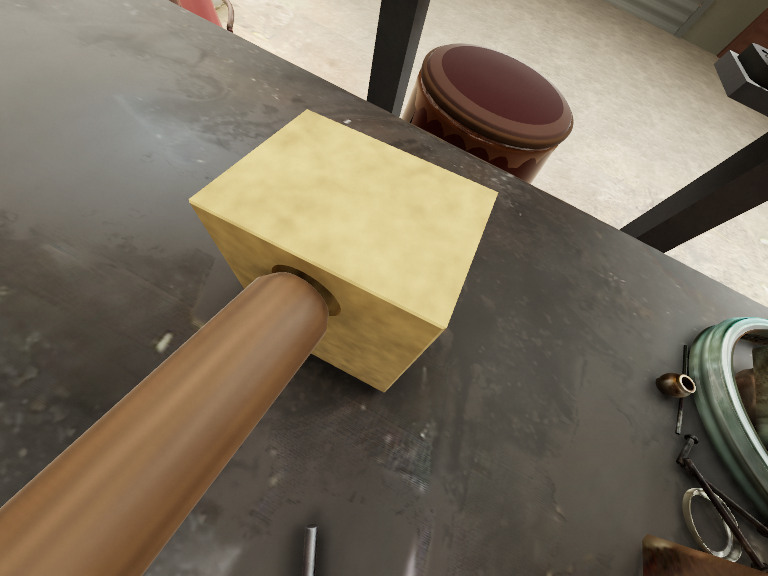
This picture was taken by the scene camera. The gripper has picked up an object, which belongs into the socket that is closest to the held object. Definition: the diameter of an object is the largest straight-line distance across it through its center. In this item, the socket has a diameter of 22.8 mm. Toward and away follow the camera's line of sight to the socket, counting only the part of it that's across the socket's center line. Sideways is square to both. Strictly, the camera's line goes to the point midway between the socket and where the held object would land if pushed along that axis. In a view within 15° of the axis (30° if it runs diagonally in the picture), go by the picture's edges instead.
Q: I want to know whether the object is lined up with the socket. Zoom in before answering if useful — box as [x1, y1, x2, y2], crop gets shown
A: [70, 170, 450, 550]
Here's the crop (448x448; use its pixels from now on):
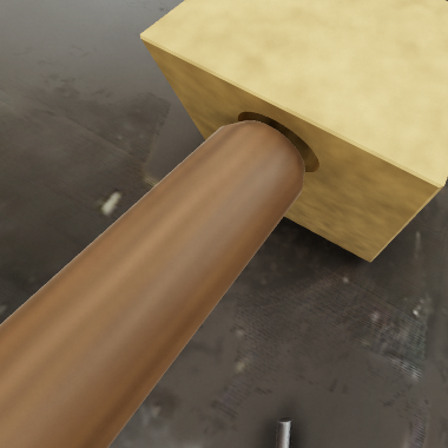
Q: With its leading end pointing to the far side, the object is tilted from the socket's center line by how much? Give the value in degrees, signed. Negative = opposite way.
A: 7
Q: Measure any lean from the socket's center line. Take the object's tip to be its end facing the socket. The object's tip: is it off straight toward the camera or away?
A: Away, by 7°.
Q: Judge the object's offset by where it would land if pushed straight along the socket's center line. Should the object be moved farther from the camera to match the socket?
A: Yes
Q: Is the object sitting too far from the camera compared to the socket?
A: No
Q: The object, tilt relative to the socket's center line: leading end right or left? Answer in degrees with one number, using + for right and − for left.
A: 5
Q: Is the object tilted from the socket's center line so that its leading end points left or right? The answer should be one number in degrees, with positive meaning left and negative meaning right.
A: -5
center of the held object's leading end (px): [273, 148]
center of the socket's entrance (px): [278, 144]
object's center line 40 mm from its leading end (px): [107, 329]
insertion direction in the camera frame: [0.43, -0.76, 0.49]
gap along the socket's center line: 3 mm
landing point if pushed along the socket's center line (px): [282, 137]
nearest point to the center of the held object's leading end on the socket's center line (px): [270, 154]
